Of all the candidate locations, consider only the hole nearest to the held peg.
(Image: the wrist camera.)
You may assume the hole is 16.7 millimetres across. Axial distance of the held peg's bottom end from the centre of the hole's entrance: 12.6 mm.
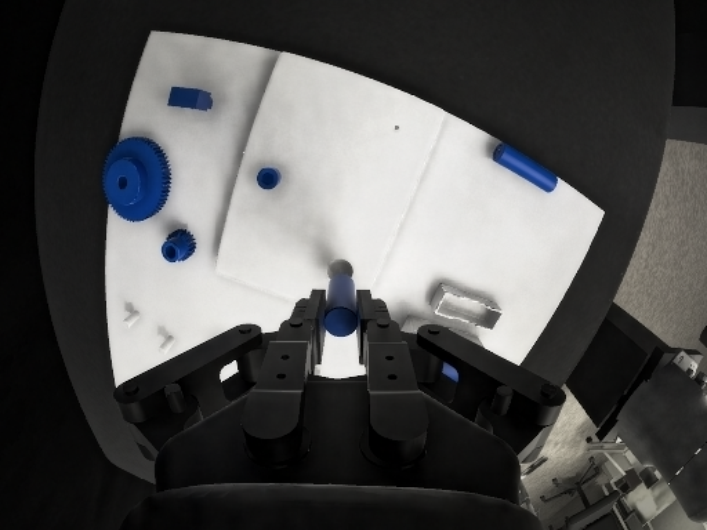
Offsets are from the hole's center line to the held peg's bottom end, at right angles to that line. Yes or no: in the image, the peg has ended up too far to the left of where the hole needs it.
No
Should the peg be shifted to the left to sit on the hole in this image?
Yes
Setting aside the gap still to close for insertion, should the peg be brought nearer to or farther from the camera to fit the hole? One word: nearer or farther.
nearer
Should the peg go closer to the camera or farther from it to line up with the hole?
Closer
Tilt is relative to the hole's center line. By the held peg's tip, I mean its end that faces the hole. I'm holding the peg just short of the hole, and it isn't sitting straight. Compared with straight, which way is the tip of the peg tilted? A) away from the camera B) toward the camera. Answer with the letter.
A
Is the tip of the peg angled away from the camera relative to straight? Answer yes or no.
yes
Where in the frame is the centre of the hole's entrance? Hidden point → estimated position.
(339, 271)
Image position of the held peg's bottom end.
(341, 285)
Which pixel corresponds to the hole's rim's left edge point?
(326, 270)
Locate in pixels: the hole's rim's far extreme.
(339, 283)
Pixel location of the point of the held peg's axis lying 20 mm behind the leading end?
(341, 298)
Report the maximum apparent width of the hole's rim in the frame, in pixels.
26
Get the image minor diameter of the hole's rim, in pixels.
24
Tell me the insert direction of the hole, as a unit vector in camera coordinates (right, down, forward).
[-0.01, -0.36, 0.93]
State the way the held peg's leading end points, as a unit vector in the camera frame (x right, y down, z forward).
[-0.03, -0.29, 0.96]
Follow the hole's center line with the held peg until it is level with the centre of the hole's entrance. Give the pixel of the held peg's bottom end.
(342, 277)
